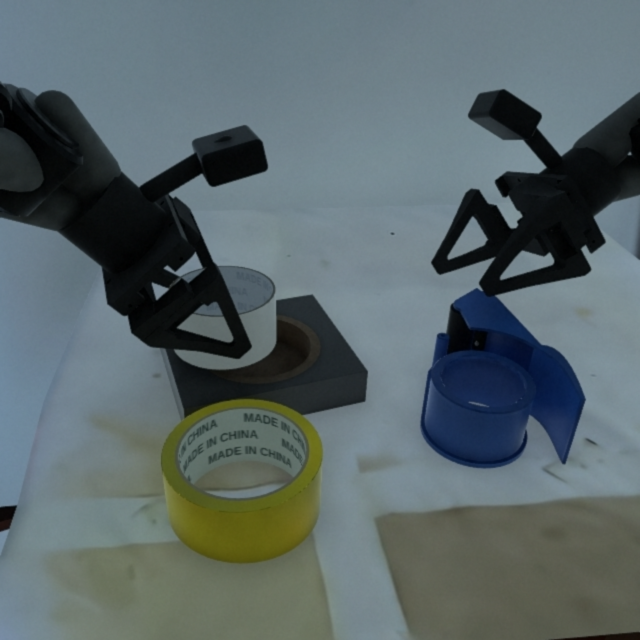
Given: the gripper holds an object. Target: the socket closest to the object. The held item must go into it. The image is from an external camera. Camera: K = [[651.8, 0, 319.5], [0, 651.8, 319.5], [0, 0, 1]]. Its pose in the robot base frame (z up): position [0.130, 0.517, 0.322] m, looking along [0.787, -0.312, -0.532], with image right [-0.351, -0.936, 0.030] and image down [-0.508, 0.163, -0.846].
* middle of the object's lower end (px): [225, 339]
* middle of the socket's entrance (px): [258, 345]
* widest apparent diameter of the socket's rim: 105 px
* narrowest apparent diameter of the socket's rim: 59 px
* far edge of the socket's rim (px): [256, 317]
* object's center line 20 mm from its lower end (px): [223, 318]
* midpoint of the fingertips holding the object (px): [232, 324]
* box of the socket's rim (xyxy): [205, 318, 310, 377]
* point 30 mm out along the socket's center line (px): [258, 313]
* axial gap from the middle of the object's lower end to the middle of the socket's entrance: 3 mm
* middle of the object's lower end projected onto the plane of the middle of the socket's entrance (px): [225, 343]
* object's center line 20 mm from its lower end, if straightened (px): [223, 318]

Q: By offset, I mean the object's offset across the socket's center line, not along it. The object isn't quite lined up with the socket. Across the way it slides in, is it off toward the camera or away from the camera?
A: away

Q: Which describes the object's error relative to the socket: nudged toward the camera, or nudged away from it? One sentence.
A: It's nudged away from the camera.

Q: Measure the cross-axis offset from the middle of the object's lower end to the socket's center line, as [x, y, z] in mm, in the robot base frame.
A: [-11.7, -24.2, 0.0]

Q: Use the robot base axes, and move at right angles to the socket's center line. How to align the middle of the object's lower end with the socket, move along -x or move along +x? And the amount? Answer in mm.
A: -x, 12 mm

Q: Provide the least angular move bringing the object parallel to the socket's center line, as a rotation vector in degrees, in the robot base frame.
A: [0, -1, 0]

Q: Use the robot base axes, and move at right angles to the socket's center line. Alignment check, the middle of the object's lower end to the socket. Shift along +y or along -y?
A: -y
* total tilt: 1 deg
